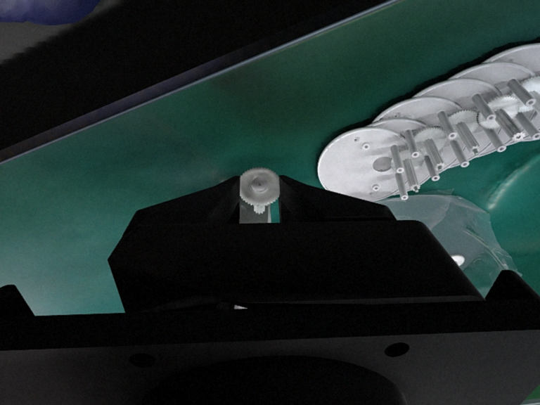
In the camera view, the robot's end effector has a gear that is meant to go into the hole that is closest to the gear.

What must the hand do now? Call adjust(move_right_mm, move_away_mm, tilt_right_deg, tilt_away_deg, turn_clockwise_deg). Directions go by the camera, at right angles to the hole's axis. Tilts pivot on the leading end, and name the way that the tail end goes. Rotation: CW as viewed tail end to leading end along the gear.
adjust(-11.0, 10.4, -5, 1, 0)
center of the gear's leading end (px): x=259, y=209
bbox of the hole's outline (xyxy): [233, 205, 246, 217]
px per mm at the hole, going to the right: 1.6
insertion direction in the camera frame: [0.05, 0.45, 0.89]
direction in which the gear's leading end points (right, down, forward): [-0.04, 0.46, 0.89]
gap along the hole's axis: 17 mm
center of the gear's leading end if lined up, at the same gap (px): x=236, y=198
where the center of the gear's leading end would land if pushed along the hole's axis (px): x=261, y=221
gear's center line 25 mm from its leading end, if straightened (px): x=255, y=186
